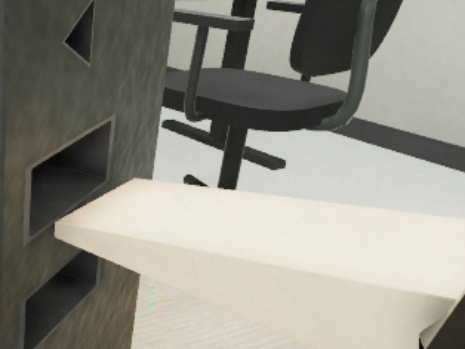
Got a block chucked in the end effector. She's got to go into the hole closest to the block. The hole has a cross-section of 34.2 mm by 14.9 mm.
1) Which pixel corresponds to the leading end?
[94, 205]
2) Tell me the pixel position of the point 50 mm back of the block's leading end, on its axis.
[363, 273]
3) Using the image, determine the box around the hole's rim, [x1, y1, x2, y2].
[28, 119, 111, 238]
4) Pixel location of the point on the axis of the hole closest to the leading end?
[95, 180]
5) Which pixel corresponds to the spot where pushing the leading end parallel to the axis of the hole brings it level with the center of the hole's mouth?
[72, 198]
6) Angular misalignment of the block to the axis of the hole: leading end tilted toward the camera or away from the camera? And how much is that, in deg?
Away, 11 degrees
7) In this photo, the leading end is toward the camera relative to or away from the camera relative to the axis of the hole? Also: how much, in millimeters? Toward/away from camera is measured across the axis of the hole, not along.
Away, 3.4 mm
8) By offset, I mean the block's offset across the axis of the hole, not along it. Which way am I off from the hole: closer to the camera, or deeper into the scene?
Deeper into the scene.
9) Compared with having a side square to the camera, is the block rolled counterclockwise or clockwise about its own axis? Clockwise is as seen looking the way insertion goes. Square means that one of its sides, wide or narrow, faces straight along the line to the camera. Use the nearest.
Counterclockwise
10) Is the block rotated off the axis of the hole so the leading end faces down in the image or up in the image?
Down
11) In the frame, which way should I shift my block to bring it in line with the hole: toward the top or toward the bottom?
top
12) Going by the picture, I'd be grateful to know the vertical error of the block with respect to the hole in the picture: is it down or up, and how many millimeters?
Down, 4.9 mm
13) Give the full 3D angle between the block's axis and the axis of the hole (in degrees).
11 degrees
